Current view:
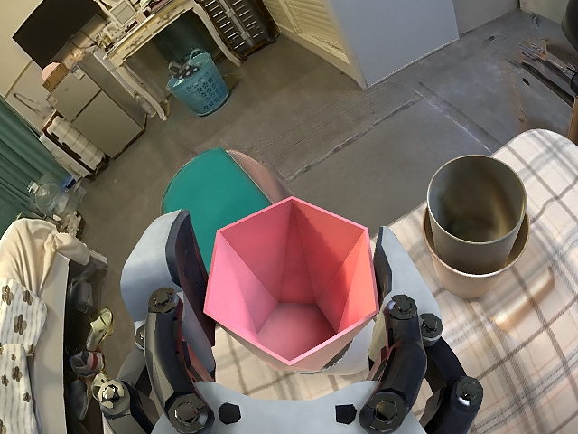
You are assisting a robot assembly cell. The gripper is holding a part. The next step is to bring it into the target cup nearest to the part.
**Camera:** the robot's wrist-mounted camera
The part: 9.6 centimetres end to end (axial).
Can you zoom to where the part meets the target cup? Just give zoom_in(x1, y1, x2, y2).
zoom_in(100, 94, 440, 434)
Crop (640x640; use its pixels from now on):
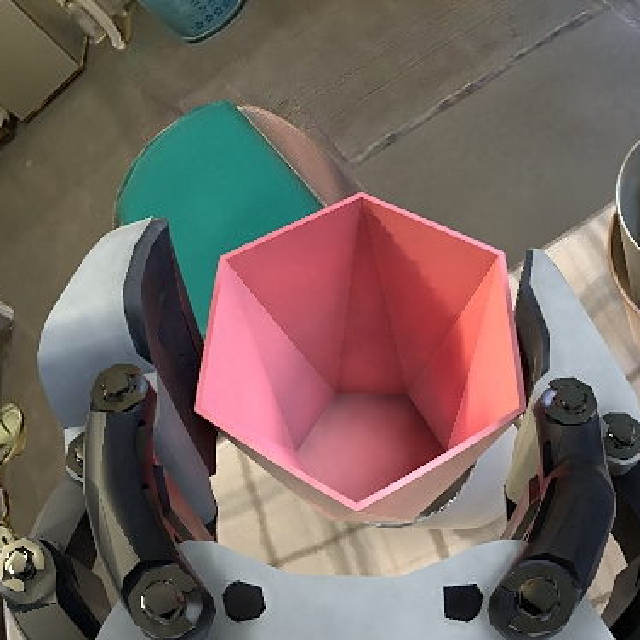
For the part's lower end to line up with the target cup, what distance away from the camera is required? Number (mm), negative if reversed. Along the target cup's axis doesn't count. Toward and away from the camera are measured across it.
5
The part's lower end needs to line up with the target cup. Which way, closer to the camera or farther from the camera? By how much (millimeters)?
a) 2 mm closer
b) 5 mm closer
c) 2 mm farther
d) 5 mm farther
d
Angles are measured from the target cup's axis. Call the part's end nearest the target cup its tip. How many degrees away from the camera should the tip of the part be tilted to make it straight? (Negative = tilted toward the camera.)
-19°
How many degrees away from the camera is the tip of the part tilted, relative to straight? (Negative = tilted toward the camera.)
19°
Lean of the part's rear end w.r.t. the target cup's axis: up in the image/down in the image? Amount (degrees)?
15 deg up
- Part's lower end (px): (371, 455)
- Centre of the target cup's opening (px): (392, 434)
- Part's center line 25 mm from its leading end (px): (369, 434)
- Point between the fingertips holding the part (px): (356, 254)
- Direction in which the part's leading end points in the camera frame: [0.05, 0.61, 0.79]
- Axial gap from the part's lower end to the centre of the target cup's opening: 19 mm
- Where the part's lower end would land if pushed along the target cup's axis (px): (392, 462)
